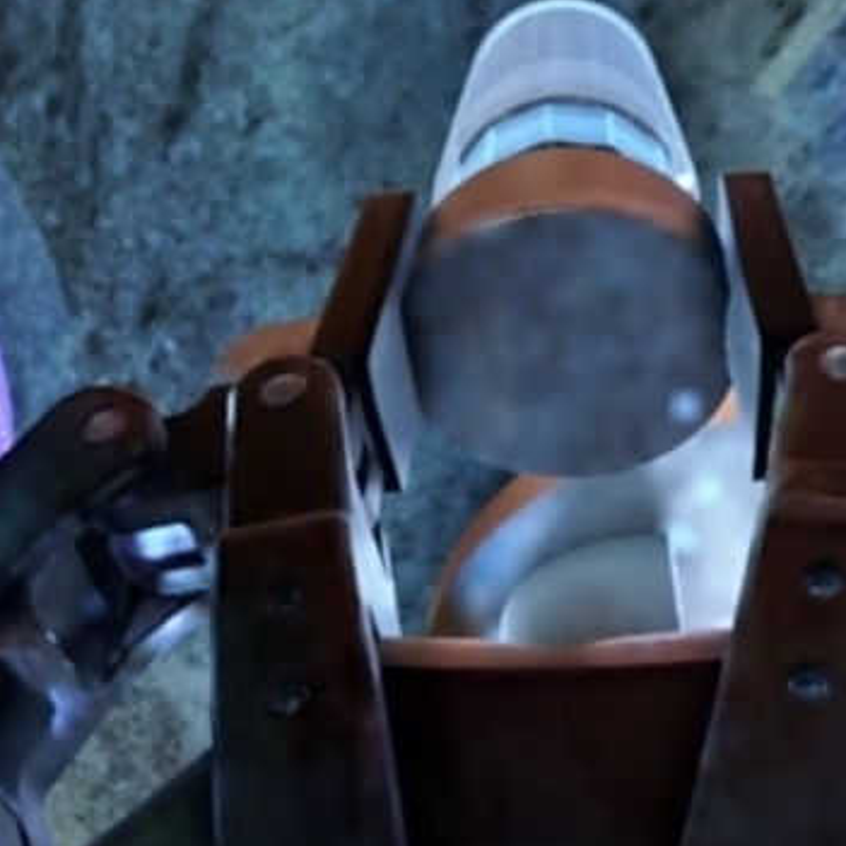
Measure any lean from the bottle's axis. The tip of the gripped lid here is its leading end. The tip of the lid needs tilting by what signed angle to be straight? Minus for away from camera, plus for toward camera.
-8°
